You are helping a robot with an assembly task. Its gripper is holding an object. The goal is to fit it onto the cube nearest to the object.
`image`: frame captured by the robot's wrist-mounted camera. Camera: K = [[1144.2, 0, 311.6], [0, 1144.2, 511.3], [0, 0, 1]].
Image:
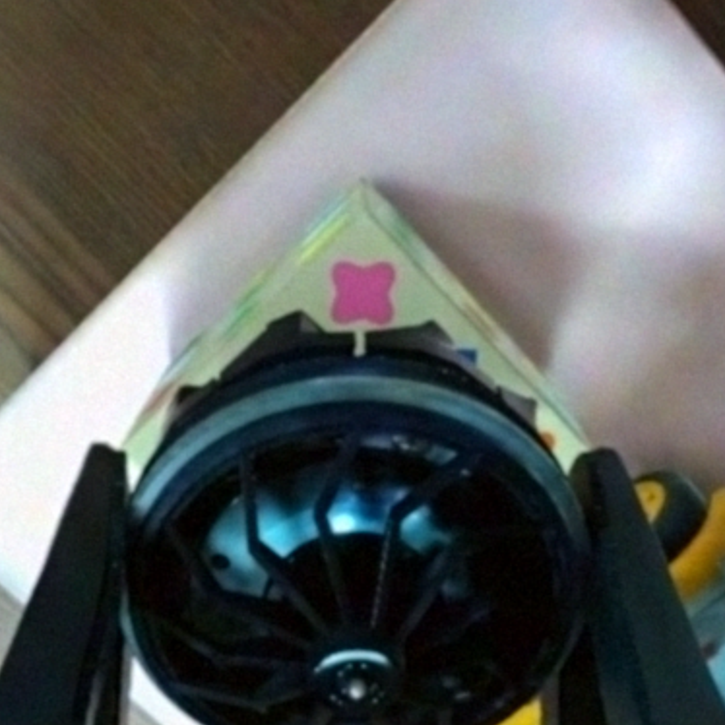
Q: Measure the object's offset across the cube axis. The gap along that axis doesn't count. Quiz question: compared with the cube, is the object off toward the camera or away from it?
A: Toward it
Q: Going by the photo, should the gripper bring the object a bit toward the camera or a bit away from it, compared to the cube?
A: A bit away from the camera, 9.6 mm.
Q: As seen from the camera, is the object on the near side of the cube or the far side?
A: near
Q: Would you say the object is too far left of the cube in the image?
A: Yes
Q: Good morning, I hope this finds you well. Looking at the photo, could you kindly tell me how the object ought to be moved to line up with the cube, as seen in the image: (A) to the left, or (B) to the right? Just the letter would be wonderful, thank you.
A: B
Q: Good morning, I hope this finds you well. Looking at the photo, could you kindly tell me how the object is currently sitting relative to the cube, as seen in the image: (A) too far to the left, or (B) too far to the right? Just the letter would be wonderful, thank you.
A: A
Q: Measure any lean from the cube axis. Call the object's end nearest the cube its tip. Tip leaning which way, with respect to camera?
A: Toward the camera.
